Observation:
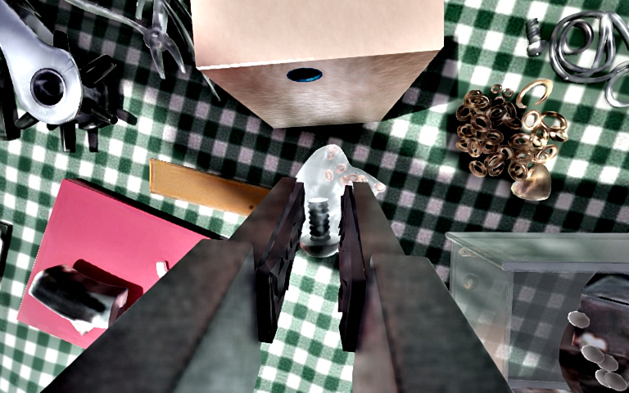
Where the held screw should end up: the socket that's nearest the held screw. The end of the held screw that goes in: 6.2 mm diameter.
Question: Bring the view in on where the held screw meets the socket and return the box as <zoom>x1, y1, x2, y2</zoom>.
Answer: <zoom>120, 30, 420, 330</zoom>
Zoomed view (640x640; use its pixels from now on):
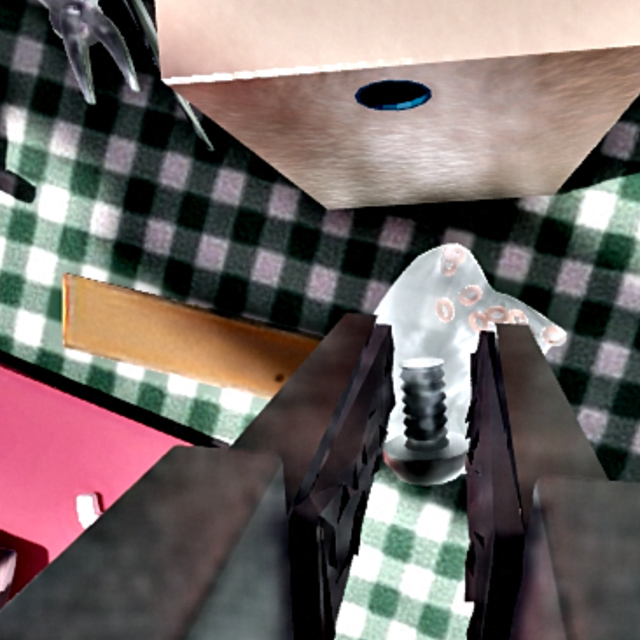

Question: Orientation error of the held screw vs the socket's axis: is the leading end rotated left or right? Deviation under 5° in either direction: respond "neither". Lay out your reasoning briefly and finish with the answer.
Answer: Leading end at (421, 362)
10 mm back along its center line: (426, 434)
If it were straight, that would be at (424, 437)
The difference has a component of 1.9 px right
At about 7.43 px/mm, that's 1.9 / 7.43 = 0.3 mm
Its back end leans asin(0.3 / 10) = 2° that way, so its leading end points left
So: neither

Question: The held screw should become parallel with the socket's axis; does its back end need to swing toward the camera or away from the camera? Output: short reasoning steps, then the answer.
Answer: If it were straight, the held screw would be seen about 96° from end-on
It's seen about 102° from end-on
Its back end leans 102 - 96 = 6° away from the camera, so its leading end points toward the camera
So: toward

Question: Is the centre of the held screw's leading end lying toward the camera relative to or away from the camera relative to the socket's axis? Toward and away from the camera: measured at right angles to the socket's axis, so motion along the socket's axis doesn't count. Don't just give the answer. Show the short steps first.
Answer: Leading end at (421, 362), socket at (393, 96)
Gap along the axis ≈ 32.5 mm
Pushed straight in, it lands at (410, 107)
Its miss has a component of 11.7 px away from the camera
Scale that way ≈ 3.2 px/mm
Offset = 11.7 / 3.2 = 3.7 mm
So: away
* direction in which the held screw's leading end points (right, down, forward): [-0.07, -0.98, -0.19]
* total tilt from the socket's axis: 7°
